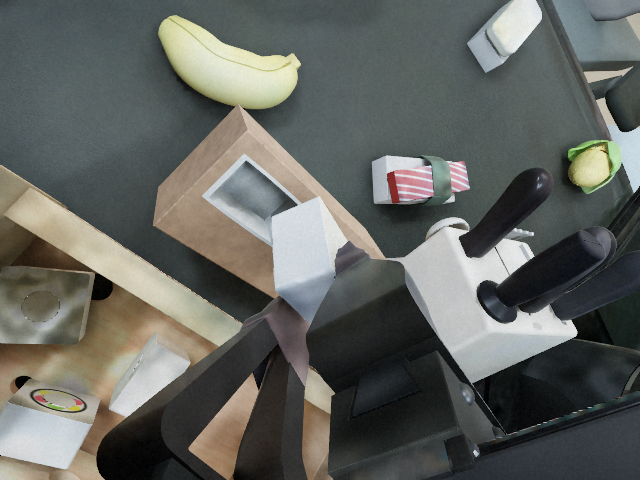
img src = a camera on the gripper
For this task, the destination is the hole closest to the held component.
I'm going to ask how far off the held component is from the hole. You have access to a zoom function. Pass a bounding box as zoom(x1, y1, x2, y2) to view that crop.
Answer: zoom(140, 110, 430, 400)
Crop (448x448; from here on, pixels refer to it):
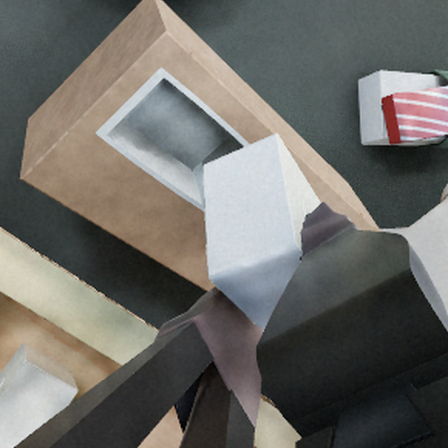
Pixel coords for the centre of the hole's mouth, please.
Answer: (185, 146)
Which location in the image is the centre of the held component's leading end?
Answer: (269, 189)
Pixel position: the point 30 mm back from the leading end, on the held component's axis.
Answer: (282, 277)
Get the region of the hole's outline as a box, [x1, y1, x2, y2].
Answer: [105, 76, 256, 206]
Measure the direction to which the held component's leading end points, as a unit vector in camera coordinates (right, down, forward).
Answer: [-0.12, -0.73, 0.68]
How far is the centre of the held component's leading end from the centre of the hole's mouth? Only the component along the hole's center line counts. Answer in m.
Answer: 0.0283 m
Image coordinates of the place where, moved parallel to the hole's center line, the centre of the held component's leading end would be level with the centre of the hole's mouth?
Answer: (245, 140)
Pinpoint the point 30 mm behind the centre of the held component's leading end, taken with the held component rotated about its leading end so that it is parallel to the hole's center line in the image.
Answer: (302, 259)
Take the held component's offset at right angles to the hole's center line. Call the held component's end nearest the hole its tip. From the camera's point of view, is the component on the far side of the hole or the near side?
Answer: The far side
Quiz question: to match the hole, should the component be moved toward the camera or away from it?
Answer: Toward it
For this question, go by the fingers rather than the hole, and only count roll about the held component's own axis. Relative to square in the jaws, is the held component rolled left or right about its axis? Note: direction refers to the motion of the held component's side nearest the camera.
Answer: right
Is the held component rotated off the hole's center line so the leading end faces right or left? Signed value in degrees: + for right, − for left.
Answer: +11.3
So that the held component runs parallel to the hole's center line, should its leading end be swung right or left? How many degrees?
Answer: left, 11.3°
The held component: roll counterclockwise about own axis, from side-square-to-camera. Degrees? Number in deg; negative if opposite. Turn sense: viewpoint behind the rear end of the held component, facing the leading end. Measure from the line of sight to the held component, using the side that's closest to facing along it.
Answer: +19.2
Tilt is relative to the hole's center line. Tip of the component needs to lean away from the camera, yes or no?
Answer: Yes
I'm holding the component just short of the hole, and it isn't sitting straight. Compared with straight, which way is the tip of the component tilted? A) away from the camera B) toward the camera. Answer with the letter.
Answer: B
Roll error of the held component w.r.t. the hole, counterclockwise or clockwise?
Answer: clockwise
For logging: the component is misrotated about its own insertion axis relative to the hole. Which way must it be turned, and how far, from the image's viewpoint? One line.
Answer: counterclockwise 13.0 degrees
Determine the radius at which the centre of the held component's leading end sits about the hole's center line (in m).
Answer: 0.0194 m
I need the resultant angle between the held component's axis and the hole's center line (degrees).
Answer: 13.8°
